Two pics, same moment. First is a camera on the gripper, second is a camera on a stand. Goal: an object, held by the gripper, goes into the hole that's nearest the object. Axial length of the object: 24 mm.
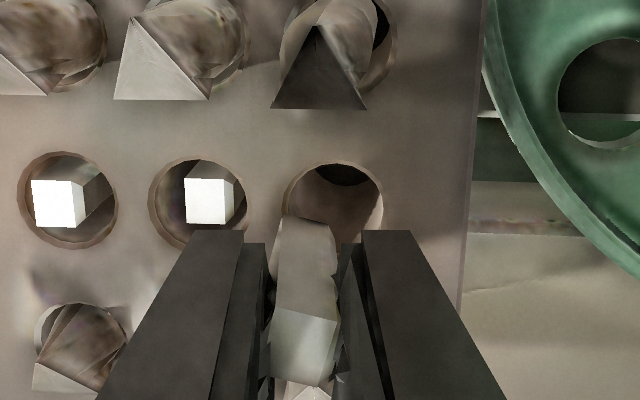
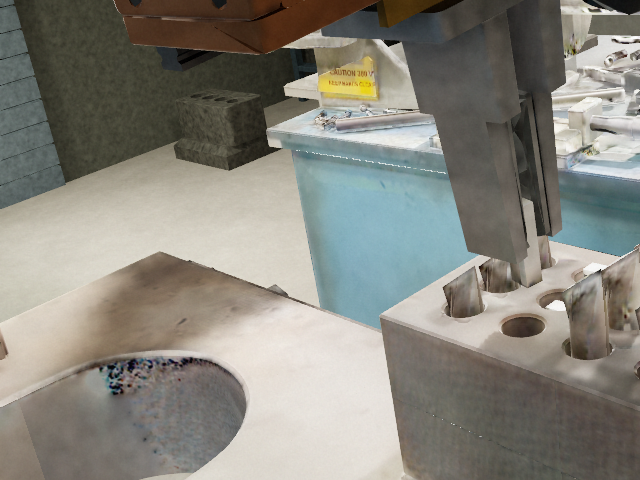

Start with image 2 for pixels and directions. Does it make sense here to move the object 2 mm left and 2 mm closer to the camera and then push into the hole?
Not yet. Swing the object's rear end 2.2 deg right and 5.5 deg farther from the camera, pivoting on its leading end. Then make that move, and slide it straight in.
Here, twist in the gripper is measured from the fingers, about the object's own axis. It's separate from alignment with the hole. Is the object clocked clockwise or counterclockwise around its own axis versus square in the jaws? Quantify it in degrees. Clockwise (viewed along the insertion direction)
Clockwise, 15.0 deg
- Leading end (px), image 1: [302, 244]
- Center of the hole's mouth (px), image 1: [335, 210]
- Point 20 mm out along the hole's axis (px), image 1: [322, 278]
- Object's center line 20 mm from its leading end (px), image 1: [302, 328]
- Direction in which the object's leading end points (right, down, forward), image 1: [-0.02, -0.29, 0.96]
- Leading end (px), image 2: [526, 281]
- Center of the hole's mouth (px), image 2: [522, 325]
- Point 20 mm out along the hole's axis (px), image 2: [516, 258]
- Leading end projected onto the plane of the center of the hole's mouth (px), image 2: [529, 321]
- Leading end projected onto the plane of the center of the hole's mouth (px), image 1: [312, 207]
